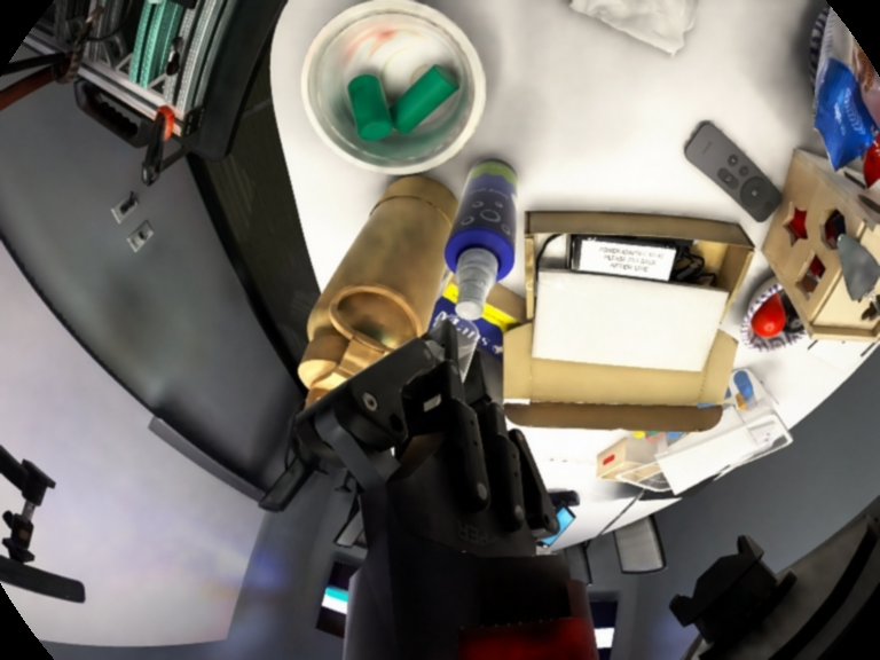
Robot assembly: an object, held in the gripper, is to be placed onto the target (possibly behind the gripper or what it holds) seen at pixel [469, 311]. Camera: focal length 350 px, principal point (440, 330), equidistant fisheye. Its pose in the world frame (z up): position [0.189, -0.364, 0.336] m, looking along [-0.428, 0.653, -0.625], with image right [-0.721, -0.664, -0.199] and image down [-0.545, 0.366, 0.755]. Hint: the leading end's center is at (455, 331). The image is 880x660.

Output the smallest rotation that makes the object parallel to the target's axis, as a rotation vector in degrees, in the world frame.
[-3, -3, 0]
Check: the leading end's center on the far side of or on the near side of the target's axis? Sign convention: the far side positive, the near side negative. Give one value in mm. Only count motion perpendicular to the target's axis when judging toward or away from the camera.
+1.5
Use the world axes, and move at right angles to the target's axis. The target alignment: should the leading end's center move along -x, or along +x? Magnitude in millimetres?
-x, 3.2 mm
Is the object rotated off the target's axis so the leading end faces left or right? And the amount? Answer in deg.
right, 0.9 degrees
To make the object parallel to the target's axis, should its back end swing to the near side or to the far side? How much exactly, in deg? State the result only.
far side, 4.3 degrees
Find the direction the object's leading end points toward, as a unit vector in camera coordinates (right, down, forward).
[0.21, -0.70, 0.68]
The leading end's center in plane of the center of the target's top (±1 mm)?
no
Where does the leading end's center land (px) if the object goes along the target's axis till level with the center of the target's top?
(460, 310)
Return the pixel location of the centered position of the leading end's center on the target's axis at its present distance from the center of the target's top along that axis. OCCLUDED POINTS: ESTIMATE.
(464, 332)
